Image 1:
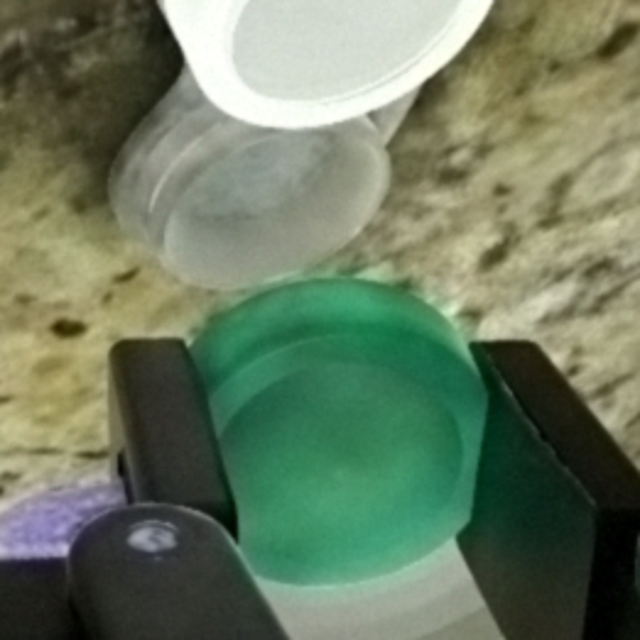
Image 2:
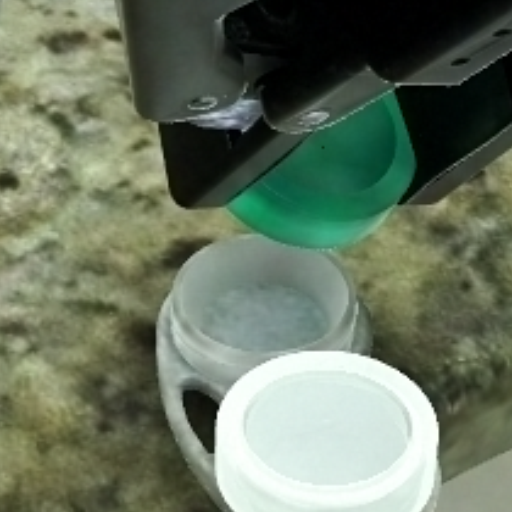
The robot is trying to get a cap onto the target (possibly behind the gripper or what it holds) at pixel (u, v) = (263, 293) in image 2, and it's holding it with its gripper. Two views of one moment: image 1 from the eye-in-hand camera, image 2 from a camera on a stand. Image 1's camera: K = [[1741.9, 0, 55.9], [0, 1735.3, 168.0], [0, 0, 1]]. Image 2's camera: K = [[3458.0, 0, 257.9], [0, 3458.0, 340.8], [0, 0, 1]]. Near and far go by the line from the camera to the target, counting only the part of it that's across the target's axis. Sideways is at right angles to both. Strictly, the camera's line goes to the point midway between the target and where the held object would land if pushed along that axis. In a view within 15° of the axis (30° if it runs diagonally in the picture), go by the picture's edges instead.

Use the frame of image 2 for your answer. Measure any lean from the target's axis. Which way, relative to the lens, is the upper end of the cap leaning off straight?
Toward the lens
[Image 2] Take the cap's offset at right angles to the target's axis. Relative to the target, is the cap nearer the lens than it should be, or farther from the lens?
Farther
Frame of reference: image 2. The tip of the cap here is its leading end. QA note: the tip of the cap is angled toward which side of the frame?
Left
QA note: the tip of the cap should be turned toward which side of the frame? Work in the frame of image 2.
Right
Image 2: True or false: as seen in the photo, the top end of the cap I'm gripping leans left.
False
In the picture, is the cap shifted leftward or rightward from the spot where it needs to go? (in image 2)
It's shifted rightward.
